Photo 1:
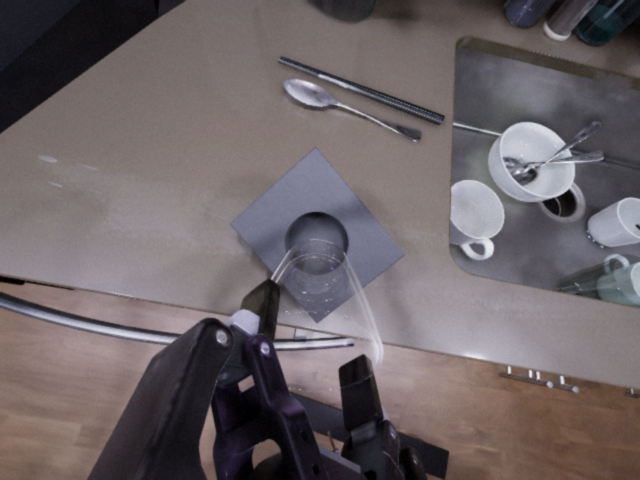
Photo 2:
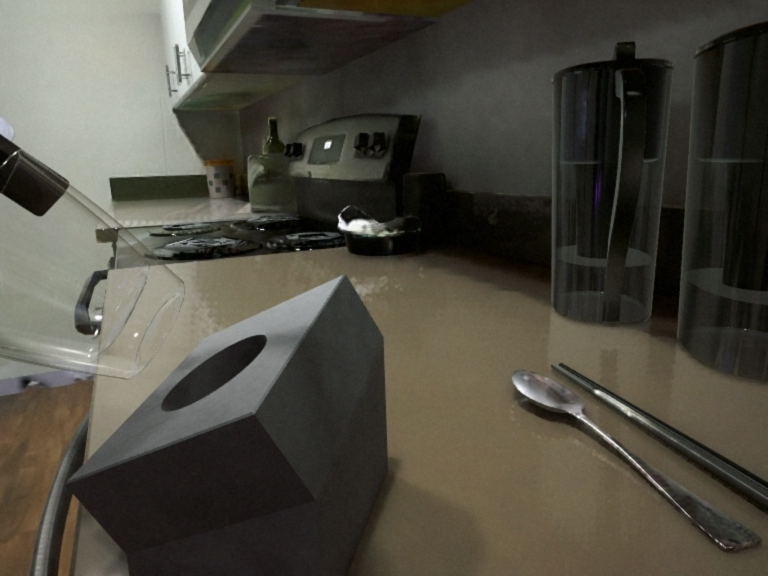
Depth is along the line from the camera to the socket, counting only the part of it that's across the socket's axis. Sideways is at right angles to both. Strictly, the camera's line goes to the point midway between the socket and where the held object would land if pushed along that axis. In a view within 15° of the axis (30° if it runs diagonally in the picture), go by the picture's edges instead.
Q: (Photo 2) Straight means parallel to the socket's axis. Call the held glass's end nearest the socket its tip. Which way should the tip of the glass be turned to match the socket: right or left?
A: Left
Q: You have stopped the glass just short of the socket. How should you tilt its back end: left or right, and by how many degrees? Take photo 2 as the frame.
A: Right, 27°
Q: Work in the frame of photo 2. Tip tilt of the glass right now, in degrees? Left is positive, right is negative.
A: -27°
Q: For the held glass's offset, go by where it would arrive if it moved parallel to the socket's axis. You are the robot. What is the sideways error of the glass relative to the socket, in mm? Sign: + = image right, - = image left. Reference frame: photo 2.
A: -9 mm
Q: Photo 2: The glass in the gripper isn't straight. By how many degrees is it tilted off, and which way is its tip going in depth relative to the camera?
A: 7°, tip away from the camera
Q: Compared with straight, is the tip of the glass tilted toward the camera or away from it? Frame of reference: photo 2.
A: The tip is tilted 7° away from the camera.
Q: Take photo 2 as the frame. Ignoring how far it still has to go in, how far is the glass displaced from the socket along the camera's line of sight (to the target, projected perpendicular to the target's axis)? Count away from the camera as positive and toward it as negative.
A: -3 mm
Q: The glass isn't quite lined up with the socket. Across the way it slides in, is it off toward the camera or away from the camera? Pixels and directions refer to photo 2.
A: toward
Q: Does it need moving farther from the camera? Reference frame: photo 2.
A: Yes.
